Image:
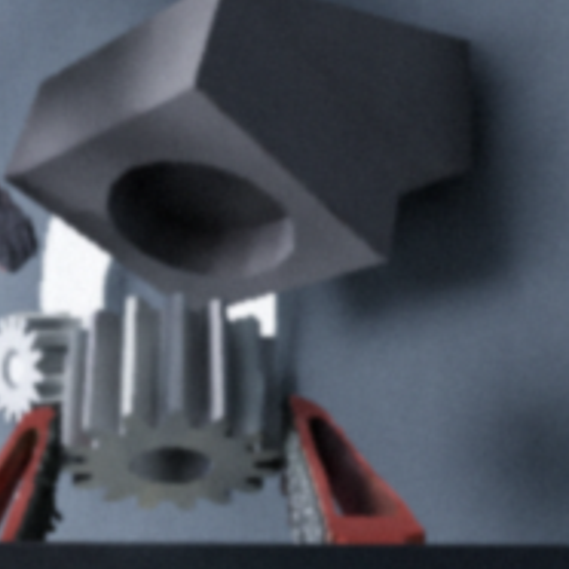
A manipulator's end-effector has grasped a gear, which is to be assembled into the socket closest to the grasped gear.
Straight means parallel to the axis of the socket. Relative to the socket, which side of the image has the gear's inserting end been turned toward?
Left
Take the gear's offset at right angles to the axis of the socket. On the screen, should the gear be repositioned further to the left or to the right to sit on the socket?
It should be repositioned further to the left.
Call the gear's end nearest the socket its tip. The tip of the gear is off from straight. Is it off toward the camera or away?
away
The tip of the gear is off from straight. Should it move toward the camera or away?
toward
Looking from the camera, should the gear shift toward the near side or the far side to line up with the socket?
Far side
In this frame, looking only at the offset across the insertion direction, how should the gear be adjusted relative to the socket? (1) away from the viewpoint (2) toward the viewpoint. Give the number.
1
